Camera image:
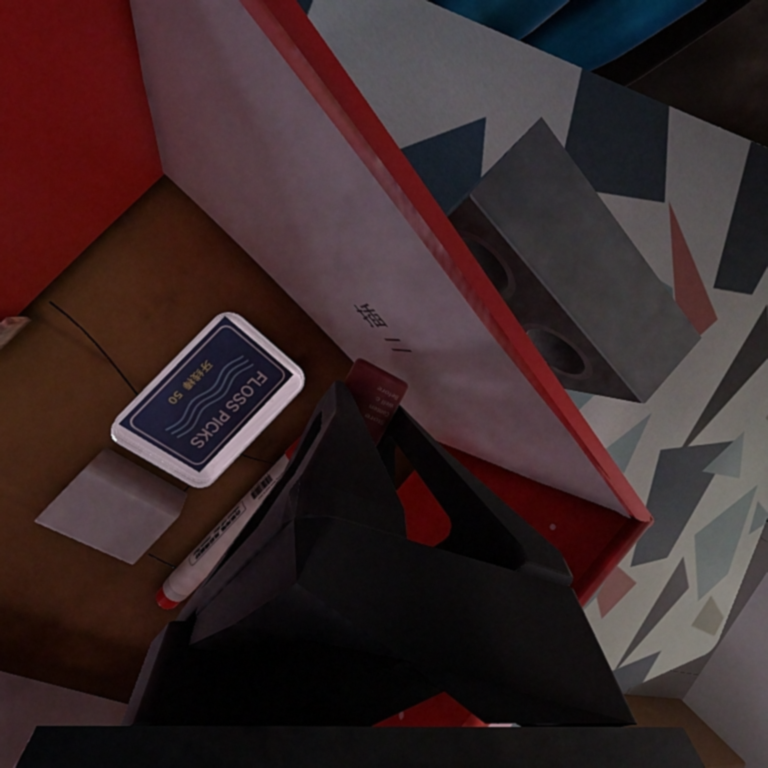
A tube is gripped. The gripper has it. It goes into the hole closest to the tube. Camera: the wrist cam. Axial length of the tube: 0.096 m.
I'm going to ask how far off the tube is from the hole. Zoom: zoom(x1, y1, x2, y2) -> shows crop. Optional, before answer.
zoom(300, 140, 600, 440)
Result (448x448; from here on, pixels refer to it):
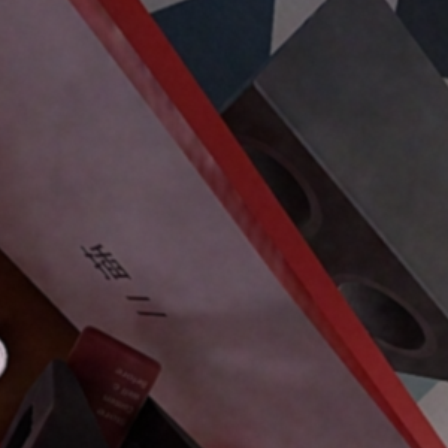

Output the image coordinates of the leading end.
(126, 343)

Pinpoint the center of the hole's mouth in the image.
(267, 189)

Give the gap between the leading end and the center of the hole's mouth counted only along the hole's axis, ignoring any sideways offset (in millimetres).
53.9 mm

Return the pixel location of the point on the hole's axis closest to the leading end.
(126, 343)

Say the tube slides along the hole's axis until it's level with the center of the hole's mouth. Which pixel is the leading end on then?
(266, 189)

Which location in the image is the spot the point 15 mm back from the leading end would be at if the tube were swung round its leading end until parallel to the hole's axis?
(85, 387)

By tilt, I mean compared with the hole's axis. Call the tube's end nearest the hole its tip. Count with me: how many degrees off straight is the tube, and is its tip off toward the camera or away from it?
5 degrees, toward the camera.

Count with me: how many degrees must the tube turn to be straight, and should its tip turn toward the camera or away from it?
5 degrees, away from the camera.

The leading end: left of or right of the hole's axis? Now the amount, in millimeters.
0.0 mm

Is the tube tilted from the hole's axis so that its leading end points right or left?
Left

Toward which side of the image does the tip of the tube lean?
Left
